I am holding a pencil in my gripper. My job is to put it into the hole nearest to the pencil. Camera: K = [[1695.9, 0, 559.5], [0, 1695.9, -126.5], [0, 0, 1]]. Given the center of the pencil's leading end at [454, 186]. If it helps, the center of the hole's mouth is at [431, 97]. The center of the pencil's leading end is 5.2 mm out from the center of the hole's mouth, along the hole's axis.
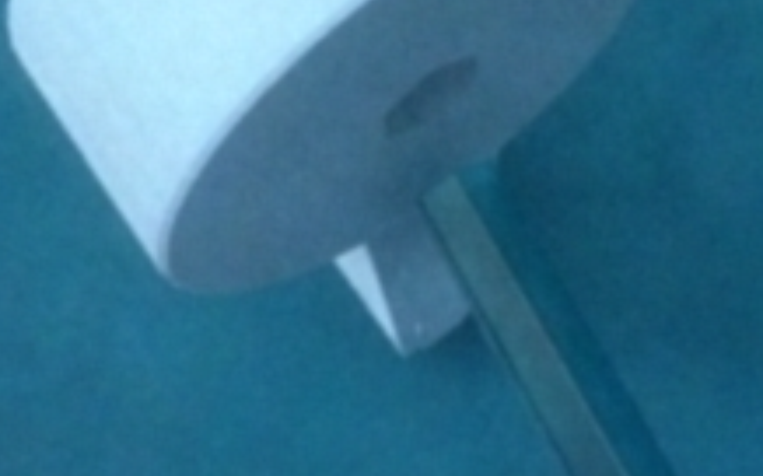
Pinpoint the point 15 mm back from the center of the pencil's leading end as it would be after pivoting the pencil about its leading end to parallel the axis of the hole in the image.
[558, 321]
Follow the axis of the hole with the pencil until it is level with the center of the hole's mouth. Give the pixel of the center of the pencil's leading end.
[419, 141]
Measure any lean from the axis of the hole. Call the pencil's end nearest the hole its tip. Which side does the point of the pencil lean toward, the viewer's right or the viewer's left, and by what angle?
The viewer's right, 7°
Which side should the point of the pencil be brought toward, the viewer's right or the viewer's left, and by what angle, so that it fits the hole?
The viewer's left, 7°
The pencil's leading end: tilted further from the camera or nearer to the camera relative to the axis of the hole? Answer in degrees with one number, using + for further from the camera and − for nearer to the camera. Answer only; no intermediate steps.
+3
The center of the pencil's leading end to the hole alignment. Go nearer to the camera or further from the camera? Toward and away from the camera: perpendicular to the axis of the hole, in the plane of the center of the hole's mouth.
Nearer
